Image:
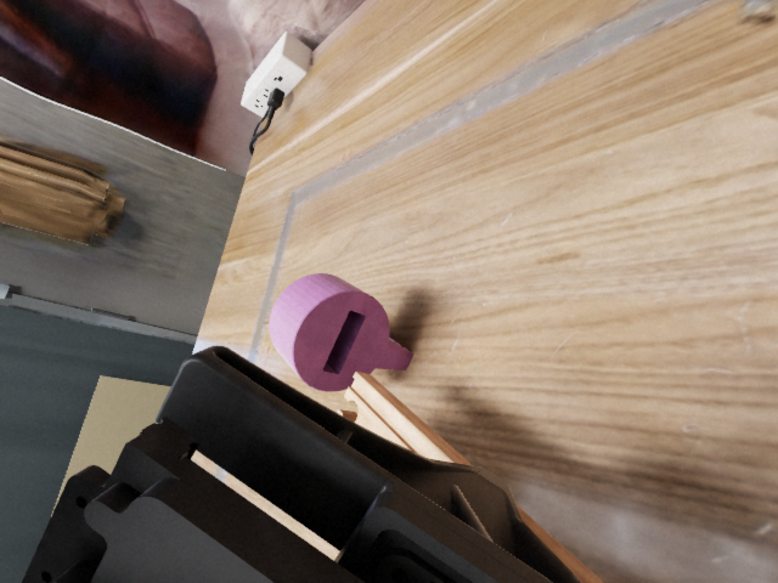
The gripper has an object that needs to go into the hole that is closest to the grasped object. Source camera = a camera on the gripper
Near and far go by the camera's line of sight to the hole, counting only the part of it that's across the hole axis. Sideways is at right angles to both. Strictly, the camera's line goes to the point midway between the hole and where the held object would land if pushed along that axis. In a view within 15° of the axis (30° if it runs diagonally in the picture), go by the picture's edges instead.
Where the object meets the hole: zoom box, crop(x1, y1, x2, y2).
crop(170, 300, 420, 550)
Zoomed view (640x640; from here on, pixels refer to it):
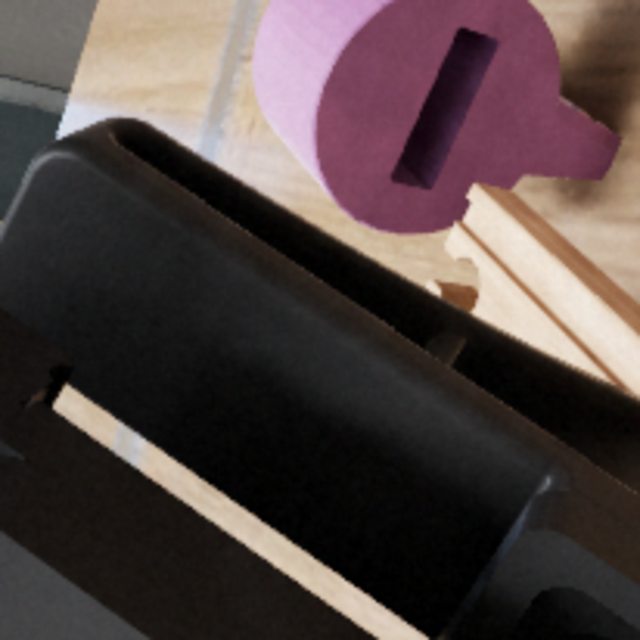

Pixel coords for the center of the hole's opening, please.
(445, 109)

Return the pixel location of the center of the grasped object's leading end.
(455, 264)

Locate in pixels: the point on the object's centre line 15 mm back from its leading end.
(489, 300)

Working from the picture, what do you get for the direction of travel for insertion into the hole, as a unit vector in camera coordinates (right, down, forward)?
[-0.54, -0.28, 0.79]

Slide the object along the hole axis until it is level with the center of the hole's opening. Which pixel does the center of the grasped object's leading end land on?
(407, 212)

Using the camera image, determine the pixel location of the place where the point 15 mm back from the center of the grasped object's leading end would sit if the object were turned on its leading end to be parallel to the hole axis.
(489, 299)

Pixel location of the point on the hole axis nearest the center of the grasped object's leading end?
(497, 153)
